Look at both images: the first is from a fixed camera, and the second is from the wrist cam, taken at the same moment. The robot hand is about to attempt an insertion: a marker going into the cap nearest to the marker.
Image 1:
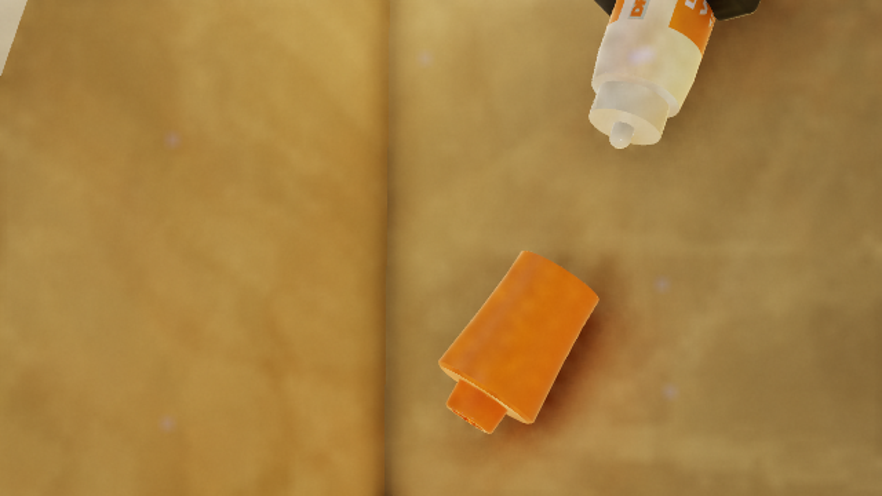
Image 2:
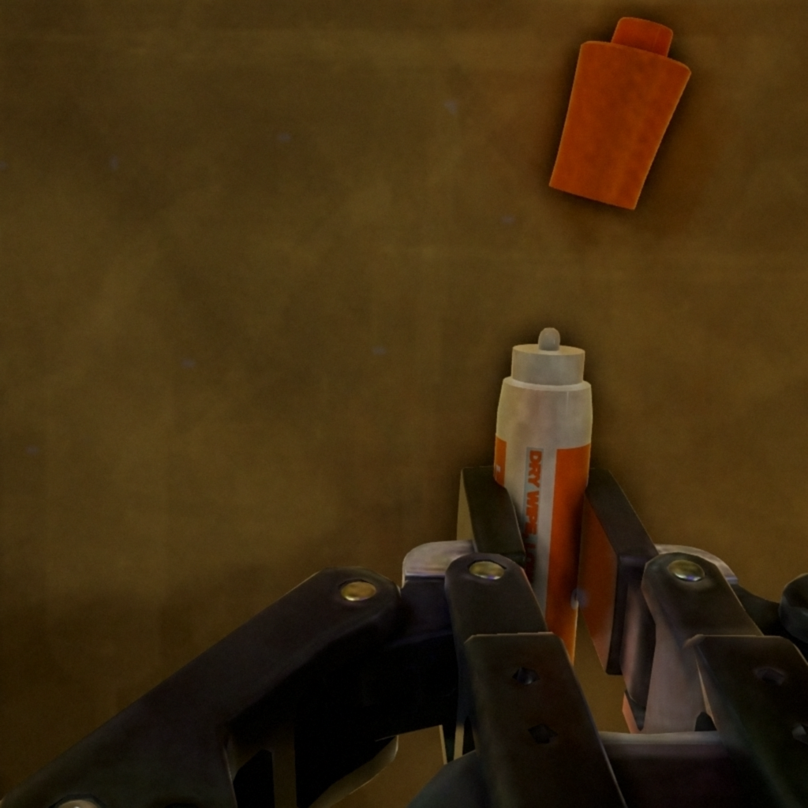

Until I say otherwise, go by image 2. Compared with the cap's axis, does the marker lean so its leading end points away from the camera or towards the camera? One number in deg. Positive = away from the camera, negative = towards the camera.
3
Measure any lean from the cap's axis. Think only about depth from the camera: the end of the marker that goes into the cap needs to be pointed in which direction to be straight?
Toward the camera
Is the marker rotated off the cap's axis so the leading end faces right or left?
Left
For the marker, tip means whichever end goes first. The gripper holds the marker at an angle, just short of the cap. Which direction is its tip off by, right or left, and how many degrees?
Left, 14 degrees
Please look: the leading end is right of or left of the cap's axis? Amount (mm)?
0 mm
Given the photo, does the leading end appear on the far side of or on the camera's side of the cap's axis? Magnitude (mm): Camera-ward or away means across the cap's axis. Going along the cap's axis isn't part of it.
6 mm to the camera's side
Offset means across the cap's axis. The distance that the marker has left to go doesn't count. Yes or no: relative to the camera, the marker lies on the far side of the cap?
No
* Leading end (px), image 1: (617, 147)
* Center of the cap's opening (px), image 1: (560, 276)
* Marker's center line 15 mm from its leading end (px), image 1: (644, 70)
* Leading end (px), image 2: (550, 327)
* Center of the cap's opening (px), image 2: (591, 197)
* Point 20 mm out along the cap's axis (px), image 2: (556, 306)
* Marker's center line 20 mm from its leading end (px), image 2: (542, 436)
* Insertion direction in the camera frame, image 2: [0.25, -0.92, -0.31]
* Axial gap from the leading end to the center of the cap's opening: 23 mm
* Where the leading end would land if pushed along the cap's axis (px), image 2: (591, 198)
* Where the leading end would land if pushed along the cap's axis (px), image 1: (543, 260)
